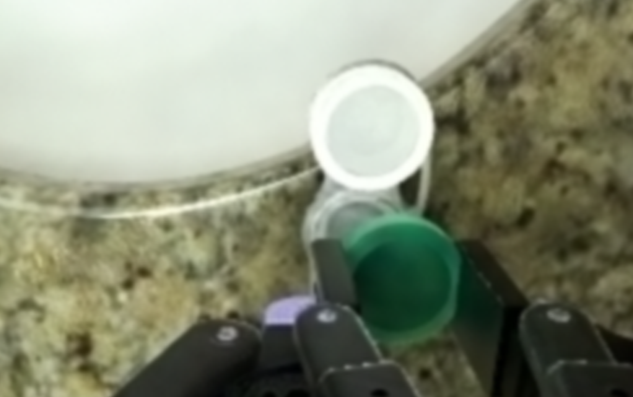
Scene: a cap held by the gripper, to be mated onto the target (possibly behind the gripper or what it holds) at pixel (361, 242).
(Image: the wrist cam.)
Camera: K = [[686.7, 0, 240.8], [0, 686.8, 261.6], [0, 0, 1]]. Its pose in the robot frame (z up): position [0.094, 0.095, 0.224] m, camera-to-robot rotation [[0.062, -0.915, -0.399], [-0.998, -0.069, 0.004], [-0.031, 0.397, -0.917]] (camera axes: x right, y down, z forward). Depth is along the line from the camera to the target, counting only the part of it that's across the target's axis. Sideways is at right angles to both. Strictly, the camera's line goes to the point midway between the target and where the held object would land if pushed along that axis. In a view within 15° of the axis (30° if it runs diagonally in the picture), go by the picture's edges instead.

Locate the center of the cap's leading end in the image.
[393, 272]
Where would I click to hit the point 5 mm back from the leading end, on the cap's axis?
[397, 280]
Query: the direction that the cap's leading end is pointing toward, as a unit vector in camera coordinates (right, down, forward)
[0.03, -0.35, 0.94]
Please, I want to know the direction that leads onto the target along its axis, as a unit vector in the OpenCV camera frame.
[0.03, -0.40, 0.92]
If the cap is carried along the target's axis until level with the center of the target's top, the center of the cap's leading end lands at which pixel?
[381, 243]
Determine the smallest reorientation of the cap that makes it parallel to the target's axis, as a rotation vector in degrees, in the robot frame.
[0, -3, 0]
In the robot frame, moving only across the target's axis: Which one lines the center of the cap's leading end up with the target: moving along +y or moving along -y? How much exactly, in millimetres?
+y, 5.5 mm
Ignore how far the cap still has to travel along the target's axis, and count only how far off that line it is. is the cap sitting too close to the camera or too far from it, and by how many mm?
too far from the camera, 2.5 mm
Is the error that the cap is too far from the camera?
Yes
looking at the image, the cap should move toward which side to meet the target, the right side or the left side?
the left side
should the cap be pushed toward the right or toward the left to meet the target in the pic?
toward the left
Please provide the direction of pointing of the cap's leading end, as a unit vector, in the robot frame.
[-0.05, 0.00, -1.00]
